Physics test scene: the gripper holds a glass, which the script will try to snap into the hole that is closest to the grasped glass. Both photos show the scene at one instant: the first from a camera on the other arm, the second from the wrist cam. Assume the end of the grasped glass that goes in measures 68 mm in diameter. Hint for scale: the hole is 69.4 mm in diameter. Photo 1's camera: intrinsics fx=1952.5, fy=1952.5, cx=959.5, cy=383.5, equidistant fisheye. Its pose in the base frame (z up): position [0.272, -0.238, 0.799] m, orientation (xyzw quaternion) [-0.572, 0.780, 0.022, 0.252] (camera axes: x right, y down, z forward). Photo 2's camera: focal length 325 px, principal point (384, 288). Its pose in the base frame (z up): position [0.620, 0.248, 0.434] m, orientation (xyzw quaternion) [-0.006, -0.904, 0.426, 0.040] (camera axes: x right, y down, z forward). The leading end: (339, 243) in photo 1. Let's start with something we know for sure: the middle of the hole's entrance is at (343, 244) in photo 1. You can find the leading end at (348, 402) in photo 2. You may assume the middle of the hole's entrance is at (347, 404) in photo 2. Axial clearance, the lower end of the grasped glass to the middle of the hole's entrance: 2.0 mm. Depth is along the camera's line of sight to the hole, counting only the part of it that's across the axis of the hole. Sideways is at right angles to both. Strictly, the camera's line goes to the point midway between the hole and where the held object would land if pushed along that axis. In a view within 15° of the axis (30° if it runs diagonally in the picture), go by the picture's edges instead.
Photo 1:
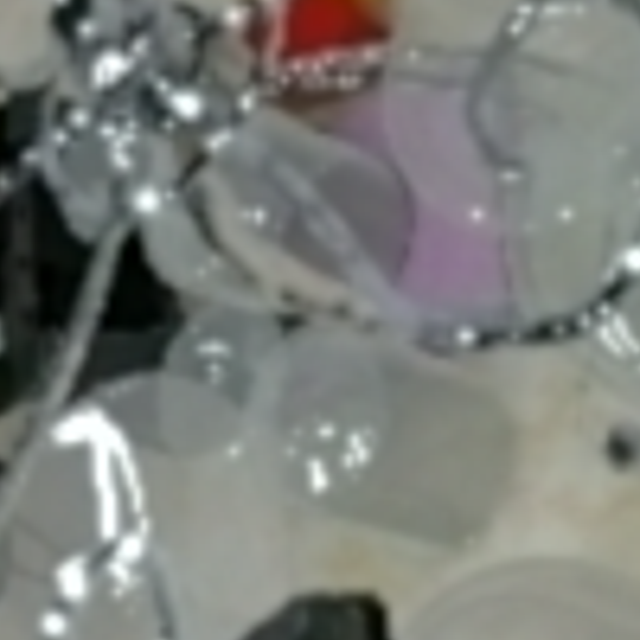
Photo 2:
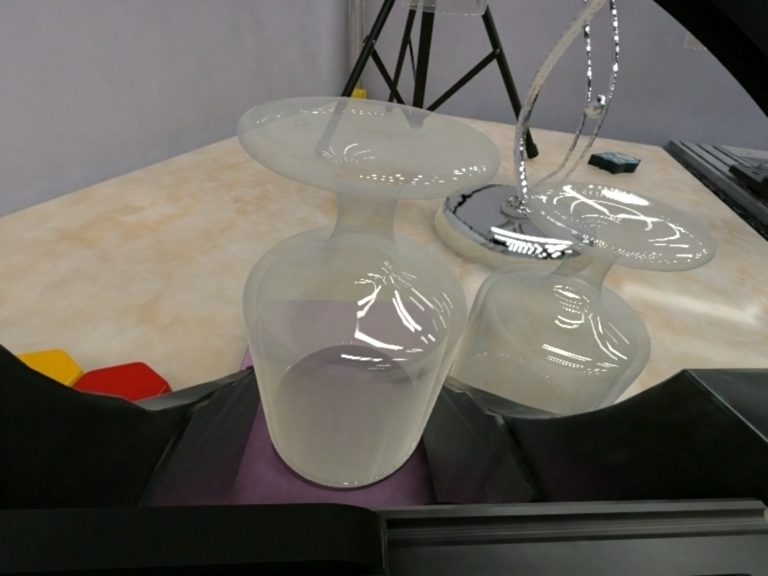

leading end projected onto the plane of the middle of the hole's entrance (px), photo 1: (343, 244)
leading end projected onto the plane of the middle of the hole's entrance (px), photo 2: (348, 404)

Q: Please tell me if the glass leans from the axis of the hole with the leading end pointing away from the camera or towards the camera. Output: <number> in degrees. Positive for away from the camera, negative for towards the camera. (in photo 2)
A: 1
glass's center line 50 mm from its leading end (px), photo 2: (355, 324)

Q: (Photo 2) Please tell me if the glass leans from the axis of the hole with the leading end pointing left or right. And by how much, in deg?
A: left, 3°

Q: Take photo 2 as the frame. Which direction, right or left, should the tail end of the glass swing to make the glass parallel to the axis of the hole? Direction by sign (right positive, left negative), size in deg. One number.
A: -3
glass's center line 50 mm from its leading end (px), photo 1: (245, 206)
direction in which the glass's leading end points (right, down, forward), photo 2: [-0.12, 0.76, 0.64]
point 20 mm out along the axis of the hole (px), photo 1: (307, 226)
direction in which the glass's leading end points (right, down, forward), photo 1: [0.42, 0.20, 0.88]
